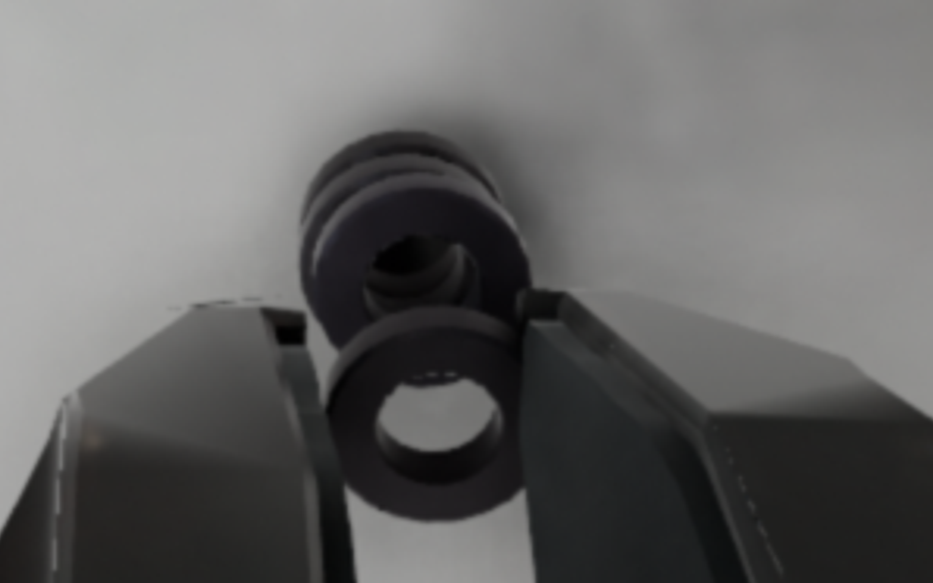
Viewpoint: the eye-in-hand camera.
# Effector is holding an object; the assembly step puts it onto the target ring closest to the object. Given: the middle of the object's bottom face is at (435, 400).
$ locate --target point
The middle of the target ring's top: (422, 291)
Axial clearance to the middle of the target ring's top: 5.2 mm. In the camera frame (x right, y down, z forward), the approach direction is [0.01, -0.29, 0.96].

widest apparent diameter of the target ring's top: 220 px
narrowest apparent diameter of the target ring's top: 199 px
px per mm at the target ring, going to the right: 23.2
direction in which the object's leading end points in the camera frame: [0.01, -0.37, 0.93]
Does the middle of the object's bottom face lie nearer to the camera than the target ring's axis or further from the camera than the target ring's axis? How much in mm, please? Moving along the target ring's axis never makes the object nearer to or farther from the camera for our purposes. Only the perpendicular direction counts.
2.5 mm further
